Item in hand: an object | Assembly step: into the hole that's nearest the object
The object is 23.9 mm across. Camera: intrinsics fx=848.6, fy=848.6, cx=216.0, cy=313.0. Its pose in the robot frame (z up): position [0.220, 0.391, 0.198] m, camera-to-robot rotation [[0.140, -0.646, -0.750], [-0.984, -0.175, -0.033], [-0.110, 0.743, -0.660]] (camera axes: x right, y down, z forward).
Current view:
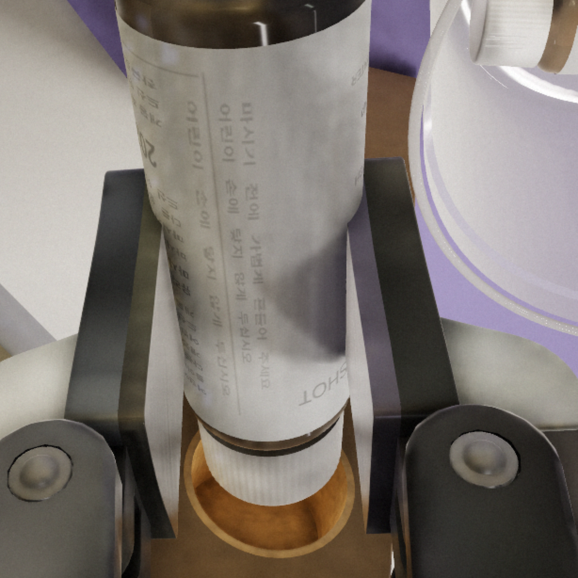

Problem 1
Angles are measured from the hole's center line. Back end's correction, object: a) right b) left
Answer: a
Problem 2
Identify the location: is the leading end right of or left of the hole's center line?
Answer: Left
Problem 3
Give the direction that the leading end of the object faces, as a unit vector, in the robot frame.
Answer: [-0.97, -0.23, 0.04]
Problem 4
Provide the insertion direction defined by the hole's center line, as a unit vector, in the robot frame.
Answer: [-1.00, 0.00, 0.00]
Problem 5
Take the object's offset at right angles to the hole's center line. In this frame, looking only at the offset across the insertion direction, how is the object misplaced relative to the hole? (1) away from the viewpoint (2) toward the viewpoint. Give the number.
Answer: 1
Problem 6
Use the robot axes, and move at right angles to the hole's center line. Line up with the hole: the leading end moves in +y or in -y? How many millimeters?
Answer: 1 mm -y
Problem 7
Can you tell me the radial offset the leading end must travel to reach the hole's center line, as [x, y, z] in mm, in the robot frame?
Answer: [0.0, -0.5, 2.2]
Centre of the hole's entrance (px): (270, 475)
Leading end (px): (272, 449)
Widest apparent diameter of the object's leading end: 136 px
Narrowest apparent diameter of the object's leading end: 112 px
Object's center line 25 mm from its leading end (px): (265, 340)
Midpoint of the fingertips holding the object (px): (258, 227)
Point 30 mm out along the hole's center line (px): (313, 360)
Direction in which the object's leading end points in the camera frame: [0.09, 0.70, 0.71]
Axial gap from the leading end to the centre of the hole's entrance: 4 mm
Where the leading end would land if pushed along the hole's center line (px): (267, 463)
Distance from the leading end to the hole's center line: 2 mm
